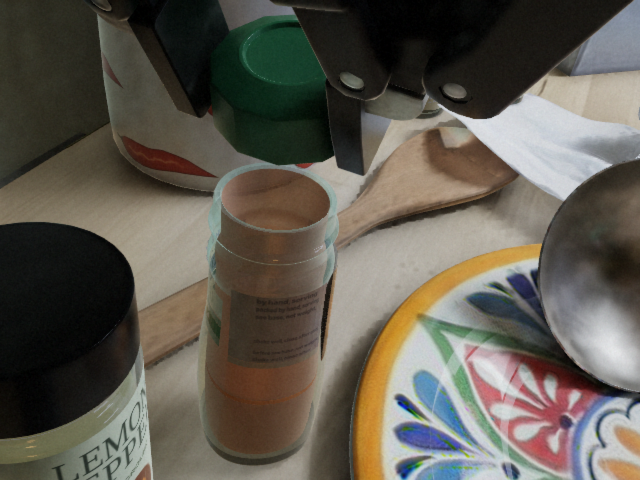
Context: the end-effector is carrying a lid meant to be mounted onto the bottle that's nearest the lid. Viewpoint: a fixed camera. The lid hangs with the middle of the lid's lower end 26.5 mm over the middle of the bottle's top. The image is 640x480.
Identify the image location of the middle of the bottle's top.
x=276, y=195
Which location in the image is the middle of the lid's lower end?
x=292, y=107
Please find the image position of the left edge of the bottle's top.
x=213, y=189
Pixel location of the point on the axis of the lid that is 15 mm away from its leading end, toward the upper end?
x=291, y=59
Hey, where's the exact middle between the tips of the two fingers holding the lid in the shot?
x=287, y=113
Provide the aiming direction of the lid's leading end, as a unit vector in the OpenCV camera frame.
[-0.01, 0.59, 0.80]
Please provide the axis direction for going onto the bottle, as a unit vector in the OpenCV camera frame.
[-0.12, 0.78, 0.62]
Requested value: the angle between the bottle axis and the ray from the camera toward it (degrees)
55°
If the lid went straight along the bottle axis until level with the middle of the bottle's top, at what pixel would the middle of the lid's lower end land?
x=284, y=192
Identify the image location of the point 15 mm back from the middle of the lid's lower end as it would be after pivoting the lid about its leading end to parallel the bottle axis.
x=297, y=51
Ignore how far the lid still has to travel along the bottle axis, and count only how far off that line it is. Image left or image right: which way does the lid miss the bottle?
Image right
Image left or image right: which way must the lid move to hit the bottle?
Image left
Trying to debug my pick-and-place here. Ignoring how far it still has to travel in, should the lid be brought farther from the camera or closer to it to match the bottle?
Closer
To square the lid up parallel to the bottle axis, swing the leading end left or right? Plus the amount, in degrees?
left, 5°
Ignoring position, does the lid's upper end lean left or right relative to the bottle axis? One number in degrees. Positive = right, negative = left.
-5
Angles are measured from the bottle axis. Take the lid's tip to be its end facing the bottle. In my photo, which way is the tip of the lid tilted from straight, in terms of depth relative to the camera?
Away from the camera
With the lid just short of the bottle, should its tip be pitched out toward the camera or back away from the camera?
Out toward the camera
